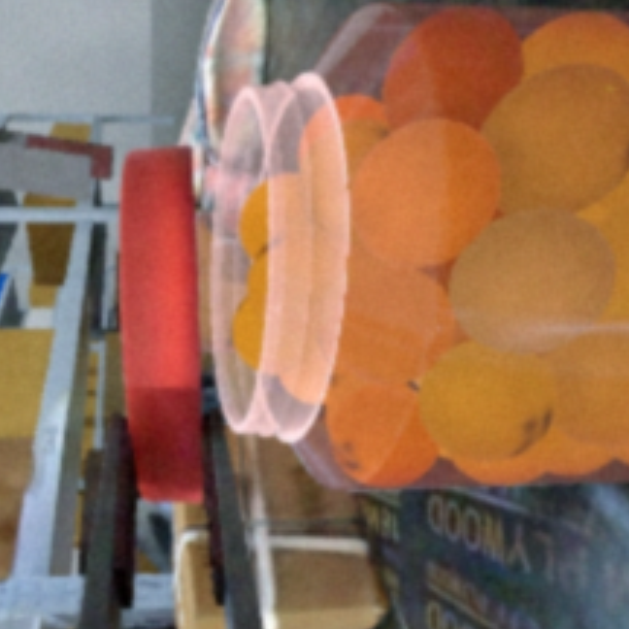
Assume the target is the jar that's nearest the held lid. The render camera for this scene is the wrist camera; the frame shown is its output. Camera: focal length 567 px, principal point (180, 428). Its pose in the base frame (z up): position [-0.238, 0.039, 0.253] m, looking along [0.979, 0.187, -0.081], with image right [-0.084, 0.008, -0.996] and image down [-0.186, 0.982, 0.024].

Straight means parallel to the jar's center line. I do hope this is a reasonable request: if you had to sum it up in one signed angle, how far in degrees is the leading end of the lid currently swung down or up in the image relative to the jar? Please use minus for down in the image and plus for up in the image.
+2°

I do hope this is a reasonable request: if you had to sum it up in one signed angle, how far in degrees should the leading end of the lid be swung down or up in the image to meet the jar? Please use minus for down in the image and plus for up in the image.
-2°

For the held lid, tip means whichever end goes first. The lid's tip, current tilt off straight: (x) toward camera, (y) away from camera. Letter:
x

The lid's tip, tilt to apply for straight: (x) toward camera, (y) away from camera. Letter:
y

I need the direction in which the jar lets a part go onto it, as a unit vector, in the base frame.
[0.00, 0.00, -1.00]

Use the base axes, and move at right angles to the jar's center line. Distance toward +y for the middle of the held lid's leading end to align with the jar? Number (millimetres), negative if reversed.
-22.3

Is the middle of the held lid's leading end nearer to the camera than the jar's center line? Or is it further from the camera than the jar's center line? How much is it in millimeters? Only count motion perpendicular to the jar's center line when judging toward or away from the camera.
Unclear from this view: probably between 20.0 mm nearer and 6.0 mm further. I'd look again from closer, or from another side.

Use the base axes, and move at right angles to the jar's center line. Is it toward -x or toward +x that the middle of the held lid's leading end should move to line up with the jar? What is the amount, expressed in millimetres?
Hard to tell from this view: somewhere between 4.0 mm -x and 19.0 mm +x. A closer look or another angle would help.

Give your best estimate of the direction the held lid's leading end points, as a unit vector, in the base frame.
[-0.09, -0.03, -1.00]

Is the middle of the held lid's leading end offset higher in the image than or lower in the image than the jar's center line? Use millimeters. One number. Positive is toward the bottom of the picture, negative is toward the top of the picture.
22.1
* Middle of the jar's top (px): (232, 272)
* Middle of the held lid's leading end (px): (195, 332)
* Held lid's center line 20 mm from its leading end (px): (142, 334)
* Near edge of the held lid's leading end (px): (200, 345)
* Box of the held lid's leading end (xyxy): [190, 145, 202, 501]
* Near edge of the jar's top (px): (271, 261)
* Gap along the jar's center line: 15.0 mm
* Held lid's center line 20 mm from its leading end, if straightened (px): (142, 333)
